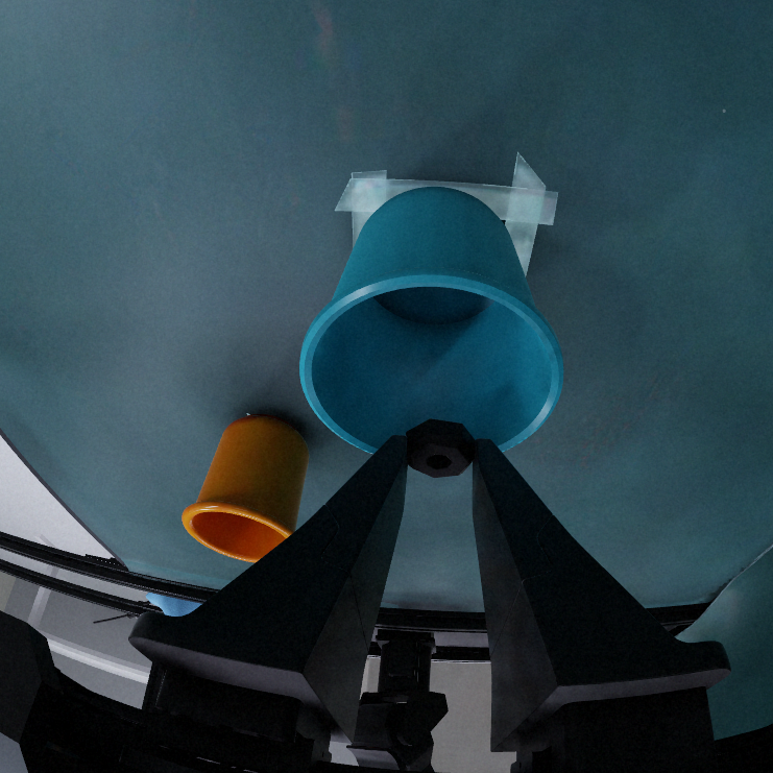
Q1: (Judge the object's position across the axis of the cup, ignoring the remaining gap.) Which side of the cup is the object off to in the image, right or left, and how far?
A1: Right, 2.9 mm
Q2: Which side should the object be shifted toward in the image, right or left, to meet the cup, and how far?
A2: Left, 2.9 mm
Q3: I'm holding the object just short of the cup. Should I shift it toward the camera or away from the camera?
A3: I should shift it toward the camera.
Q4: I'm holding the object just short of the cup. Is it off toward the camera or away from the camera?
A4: It's off away from the camera.
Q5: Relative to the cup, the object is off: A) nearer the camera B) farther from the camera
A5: B
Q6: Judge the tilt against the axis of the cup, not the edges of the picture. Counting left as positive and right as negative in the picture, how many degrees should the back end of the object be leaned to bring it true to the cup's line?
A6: -2°
